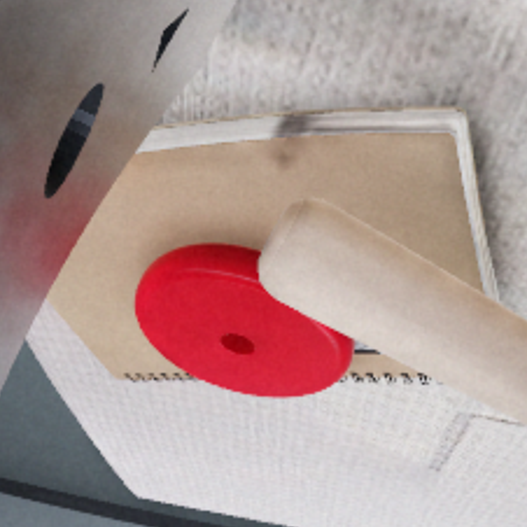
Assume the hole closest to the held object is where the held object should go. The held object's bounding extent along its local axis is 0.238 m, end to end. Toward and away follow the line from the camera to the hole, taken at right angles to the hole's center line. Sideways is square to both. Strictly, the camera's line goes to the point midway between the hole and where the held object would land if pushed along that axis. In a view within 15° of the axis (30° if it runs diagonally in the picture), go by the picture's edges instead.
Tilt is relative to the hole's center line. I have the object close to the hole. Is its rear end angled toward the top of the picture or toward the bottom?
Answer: Bottom
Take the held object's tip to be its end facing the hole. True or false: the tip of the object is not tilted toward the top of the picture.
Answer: False
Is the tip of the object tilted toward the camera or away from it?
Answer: away
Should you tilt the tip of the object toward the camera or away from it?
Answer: toward
